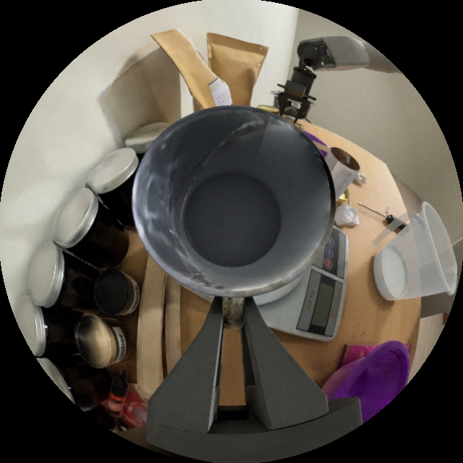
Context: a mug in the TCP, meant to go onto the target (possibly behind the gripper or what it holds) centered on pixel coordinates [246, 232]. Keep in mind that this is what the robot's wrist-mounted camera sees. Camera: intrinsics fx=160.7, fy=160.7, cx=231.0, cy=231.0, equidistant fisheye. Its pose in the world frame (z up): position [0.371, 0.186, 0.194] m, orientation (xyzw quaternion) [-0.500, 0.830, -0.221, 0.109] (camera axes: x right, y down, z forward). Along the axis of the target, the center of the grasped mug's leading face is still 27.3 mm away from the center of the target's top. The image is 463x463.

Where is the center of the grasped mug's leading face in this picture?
(232, 217)

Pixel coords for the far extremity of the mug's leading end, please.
(240, 176)

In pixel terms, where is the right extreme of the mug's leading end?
(277, 226)

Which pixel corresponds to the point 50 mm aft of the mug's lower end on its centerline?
(233, 202)

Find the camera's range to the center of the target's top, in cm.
17.6 cm

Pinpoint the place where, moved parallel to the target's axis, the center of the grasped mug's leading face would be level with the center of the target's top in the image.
(231, 231)

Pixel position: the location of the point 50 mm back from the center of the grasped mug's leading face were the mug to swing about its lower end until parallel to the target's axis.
(235, 178)

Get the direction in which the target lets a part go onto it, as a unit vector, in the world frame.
[0.00, 0.00, -1.00]

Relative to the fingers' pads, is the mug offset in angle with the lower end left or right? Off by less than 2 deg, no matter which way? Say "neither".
neither

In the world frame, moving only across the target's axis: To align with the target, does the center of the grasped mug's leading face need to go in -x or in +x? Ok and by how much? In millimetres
-x, 8.6 mm

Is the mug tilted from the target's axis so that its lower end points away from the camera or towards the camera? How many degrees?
Away, 21.8 deg

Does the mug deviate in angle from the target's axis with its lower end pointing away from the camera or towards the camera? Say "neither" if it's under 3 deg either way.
Away
